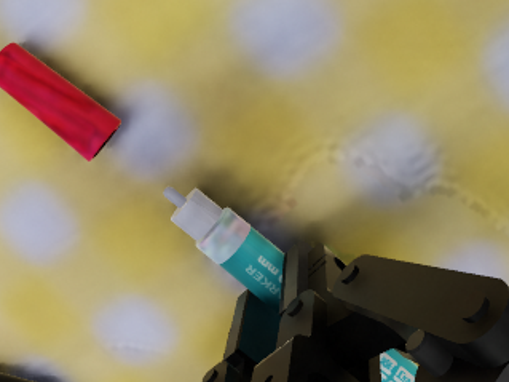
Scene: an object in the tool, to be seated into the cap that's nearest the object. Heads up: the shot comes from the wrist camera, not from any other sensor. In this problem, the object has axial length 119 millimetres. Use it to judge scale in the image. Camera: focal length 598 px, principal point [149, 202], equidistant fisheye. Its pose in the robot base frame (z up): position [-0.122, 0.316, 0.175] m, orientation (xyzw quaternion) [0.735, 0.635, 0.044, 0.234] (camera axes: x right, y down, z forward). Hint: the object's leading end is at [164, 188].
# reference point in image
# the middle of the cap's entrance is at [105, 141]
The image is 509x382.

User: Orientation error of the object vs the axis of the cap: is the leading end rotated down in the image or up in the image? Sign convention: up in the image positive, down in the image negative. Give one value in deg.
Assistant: 0.6

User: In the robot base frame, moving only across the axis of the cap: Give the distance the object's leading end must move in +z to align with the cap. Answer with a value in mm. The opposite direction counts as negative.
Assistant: -5

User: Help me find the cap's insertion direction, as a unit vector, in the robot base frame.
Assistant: [-0.74, -0.68, 0.00]

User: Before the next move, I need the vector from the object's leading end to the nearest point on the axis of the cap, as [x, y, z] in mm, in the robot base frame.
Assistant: [1.5, -1.6, -4.9]
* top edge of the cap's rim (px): [119, 124]
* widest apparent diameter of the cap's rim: 44 px
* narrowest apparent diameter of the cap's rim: 2 px
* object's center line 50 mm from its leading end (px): [287, 288]
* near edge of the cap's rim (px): [104, 141]
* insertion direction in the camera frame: [-0.78, -0.62, -0.07]
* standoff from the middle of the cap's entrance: 23 mm
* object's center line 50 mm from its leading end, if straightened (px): [289, 287]
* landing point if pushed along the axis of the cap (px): [104, 141]
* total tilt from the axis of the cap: 0.7°
